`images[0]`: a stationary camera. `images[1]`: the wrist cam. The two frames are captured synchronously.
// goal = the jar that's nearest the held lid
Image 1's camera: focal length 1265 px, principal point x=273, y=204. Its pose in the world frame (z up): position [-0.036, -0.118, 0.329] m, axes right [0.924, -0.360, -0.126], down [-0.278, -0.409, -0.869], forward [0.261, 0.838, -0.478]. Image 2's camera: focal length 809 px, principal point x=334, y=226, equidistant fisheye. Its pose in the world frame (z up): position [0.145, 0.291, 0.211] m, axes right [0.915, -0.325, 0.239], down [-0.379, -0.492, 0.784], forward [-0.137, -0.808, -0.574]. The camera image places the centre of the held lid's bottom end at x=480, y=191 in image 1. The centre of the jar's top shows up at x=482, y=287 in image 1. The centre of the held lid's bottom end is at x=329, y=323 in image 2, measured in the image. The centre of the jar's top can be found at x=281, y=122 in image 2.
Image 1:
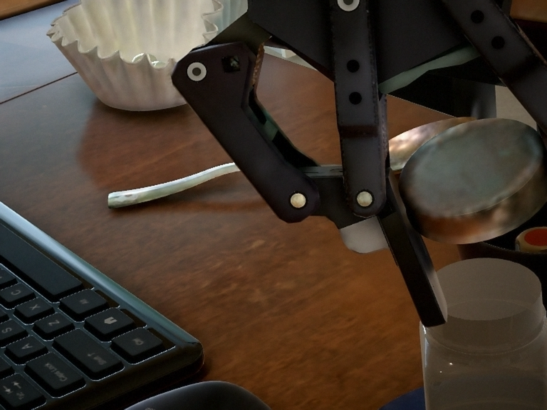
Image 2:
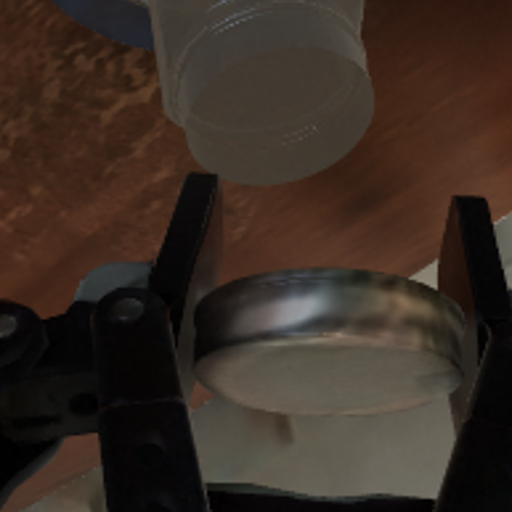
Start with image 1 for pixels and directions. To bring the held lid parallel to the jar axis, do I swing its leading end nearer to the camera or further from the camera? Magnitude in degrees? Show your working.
If it were straight, the held lid would be seen about 61° from end-on
It's seen about 52° from end-on
Its back end leans 61 - 52 = 9° nearer to the camera, so its leading end points further from the camera
Answer: nearer, 9°

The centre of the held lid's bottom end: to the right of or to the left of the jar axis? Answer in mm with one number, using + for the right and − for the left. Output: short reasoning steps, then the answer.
Leading end at x=480, y=191, jar at x=482, y=287
Gap along the axis ≈ 39.3 mm
Pushed straight on, it lands at x=486, y=302
Its miss has a component of 2.6 px to the right
Scale that way ≈ 3.23 px/mm
Offset = 2.6 / 3.23 = 0.8 mm
Answer: 0.8

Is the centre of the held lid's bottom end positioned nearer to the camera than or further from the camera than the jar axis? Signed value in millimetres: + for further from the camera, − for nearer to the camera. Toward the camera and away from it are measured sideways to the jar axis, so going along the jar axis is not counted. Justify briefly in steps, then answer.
Image 1: leading end at x=480, y=191, jar at x=482, y=287
Image 2: leading end at x=329, y=323, jar at x=281, y=122
Let g be the gap along the axis, d the offset away from image 1's camera, and s the offset to the right in image 1
s ≈ 0.8 mm
In image 1 it looks 28.2 mm out along the axis: 0.84 g + 0.55 d = 28.2
In image 2 it looks 34.5 mm out along the axis: 0.73 g - 0.66 d + 0.19 s = 34.5
Solving: g = 39.2 mm, d = -8.6 mm
Answer: -8.6

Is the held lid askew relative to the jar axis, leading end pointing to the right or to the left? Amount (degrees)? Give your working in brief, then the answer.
Leading end at x=480, y=191
10 mm back along its center line: x=470, y=166
If it were straight, that would be at x=478, y=162
The difference has a component of 8.3 px to the left
At about 3.48 px/mm, that's 8.3 / 3.48 = 2.4 mm
Its back end leans asin(2.4 / 10) = 14° that way, so its leading end points to the right
Answer: right, 14°
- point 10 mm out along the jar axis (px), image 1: x=481, y=260
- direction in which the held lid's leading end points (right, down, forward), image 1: [0.38, 0.74, 0.56]
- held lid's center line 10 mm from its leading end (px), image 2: x=327, y=380
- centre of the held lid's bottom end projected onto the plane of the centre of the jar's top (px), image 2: x=281, y=153

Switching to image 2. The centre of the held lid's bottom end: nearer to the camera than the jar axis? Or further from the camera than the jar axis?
further
